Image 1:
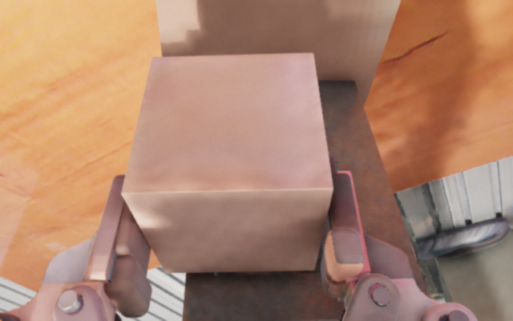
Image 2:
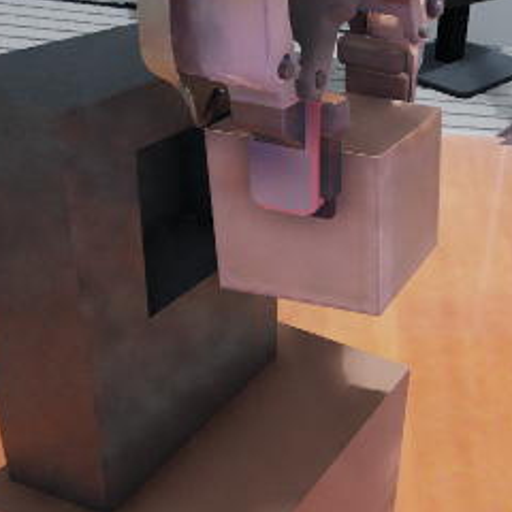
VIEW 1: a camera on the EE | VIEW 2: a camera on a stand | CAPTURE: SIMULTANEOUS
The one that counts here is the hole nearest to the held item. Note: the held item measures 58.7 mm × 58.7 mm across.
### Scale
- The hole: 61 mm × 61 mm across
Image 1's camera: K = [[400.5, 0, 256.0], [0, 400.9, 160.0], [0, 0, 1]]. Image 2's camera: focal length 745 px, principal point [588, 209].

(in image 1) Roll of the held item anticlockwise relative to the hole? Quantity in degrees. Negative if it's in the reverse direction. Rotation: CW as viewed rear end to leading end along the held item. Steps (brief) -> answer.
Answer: Across its leading end, its midline runs from [173, 208] to [308, 205]
Matched to the hole, that would run from [173, 210] to [307, 203]
So it's rolled about 2° clockwise
=> -2

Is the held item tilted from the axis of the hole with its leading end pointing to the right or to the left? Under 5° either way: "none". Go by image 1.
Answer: none

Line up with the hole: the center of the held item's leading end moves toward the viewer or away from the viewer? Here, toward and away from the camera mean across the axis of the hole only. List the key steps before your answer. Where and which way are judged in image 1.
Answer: Image 1: leading end at [240, 206], hole at [283, 211]
Image 2: leading end at [260, 180], hole at [209, 201]
Let g be the gap along the axis, d the offset away from image 1's camera, and s the offset to the right in image 1
s ≈ -19.0 mm
In image 1 it looks -1.2 mm out along the axis: 0.58 g + 0.81 d + 0.07 s = -1.2
In image 2 it looks 13.6 mm out along the axis: 0.84 g + 0.25 d - 0.48 s = 13.6
Solving: g = 6.7 mm, d = -4.6 mm
=> Away

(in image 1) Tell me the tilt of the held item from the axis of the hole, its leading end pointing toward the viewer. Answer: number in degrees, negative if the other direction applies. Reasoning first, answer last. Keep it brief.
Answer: If it were straight, the held item would be seen about 36° from end-on
It's seen about 30° from end-on
Its rear end leans 36 - 30 = 6° toward the viewer, so its leading end points away from the viewer
=> -6

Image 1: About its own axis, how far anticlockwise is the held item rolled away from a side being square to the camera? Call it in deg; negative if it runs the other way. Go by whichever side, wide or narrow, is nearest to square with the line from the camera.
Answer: -7
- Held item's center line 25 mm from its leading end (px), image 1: [236, 174]
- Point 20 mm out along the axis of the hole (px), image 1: [287, 183]
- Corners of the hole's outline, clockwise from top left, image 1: [217, 161], [337, 161], [364, 272], [213, 275]
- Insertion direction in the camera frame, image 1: [-0.04, 0.67, 0.74]
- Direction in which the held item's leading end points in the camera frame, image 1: [0.03, 0.60, 0.80]
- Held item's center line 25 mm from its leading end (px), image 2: [324, 191]
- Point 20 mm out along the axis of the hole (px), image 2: [260, 217]
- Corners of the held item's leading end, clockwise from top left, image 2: [203, 127], [297, 84], [304, 220], [219, 288]
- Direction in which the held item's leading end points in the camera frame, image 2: [-0.98, -0.16, 0.10]
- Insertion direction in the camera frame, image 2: [-0.95, -0.27, 0.12]
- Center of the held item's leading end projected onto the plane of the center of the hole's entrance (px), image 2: [244, 176]
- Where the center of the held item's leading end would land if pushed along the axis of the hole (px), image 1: [240, 215]

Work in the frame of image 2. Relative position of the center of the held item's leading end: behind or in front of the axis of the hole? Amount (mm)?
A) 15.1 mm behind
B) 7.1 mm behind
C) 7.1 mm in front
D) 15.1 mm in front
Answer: A
